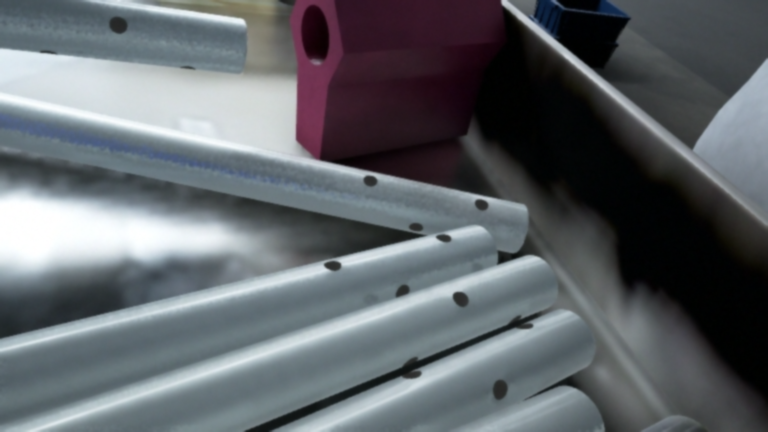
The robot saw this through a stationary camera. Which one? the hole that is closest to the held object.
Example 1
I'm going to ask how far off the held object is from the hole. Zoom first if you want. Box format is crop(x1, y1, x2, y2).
crop(0, 0, 380, 380)
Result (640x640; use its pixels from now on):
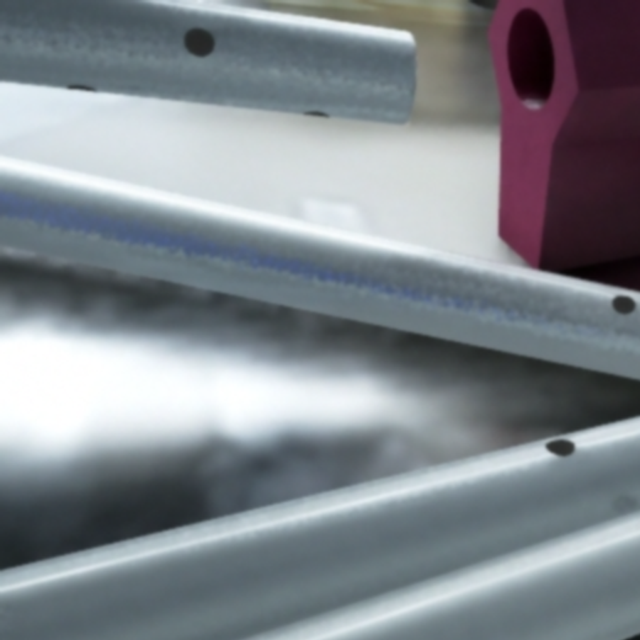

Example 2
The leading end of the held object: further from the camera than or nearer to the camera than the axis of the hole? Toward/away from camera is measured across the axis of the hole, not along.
Nearer

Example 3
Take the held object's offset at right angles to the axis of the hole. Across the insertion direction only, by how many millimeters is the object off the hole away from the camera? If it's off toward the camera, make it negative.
-2.0 mm

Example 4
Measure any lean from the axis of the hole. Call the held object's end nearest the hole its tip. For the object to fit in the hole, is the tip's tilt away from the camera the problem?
No

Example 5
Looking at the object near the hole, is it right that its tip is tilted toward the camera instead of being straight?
Yes

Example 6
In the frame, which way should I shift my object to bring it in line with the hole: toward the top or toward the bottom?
top
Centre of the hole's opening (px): [530, 59]
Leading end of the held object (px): [409, 79]
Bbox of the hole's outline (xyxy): [507, 8, 554, 109]
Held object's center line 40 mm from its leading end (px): [31, 31]
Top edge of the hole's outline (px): [525, 7]
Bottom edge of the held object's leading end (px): [406, 125]
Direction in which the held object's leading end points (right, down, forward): [0.92, 0.01, 0.40]
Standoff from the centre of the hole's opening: 18.1 mm
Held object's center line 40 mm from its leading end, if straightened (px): [36, 103]
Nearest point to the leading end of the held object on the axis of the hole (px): [401, 66]
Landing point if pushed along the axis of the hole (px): [538, 71]
